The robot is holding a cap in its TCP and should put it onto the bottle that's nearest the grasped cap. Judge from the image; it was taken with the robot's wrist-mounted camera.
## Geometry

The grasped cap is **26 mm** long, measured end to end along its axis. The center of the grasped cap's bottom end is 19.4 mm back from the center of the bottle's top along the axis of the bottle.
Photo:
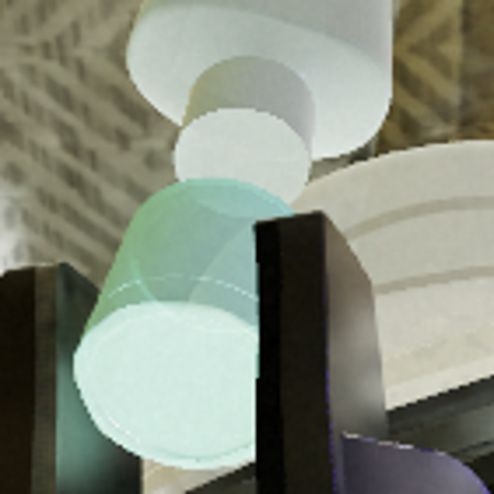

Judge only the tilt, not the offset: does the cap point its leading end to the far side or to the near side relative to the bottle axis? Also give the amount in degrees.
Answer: Far side, 6 deg
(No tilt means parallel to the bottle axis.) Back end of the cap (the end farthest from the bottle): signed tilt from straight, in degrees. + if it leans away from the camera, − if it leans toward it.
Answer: -6°
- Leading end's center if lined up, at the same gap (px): x=224, y=258
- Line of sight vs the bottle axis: 36 deg
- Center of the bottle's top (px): x=241, y=164
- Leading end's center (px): x=220, y=257
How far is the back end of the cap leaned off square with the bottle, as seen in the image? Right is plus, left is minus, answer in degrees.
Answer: -3°
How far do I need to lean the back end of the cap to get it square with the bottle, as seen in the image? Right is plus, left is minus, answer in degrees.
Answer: 3°
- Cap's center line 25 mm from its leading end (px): x=183, y=387
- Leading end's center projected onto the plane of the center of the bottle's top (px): x=237, y=163
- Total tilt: 7 deg
